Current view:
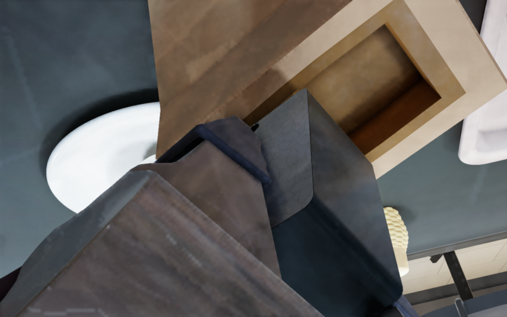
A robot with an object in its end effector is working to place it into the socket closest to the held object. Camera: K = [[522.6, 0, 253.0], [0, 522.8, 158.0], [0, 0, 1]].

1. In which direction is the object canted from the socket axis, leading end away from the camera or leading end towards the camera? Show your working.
Leading end at [267, 174]
10 mm back along its center line: [265, 202]
If it were straight, that would be at [274, 203]
The difference has a component of 3.1 px towards the camera
At about 4.19 px/mm, that's 3.1 / 4.19 = 0.7 mm
Its tail end leans asin(0.7 / 10) = 4° that way, so its leading end points away from the camera
Answer: away
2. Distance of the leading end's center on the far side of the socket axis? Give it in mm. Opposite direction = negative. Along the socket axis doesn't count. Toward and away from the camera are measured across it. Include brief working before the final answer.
Leading end at [267, 174], socket at [340, 118]
Gap along the axis ≈ 7.3 mm
Pushed straight in, it lands at [263, 155]
Its miss has a component of 8.9 px away from the camera
Scale that way ≈ 3.94 px/mm
Offset = 8.9 / 3.94 = 2.3 mm
Answer: 2.3
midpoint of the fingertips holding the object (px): [272, 210]
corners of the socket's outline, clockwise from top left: [236, 137], [386, 19], [442, 99], [302, 200]
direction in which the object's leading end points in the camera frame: [0.06, -0.52, 0.85]
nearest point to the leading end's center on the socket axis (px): [348, 135]
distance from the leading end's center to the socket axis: 18.3 mm
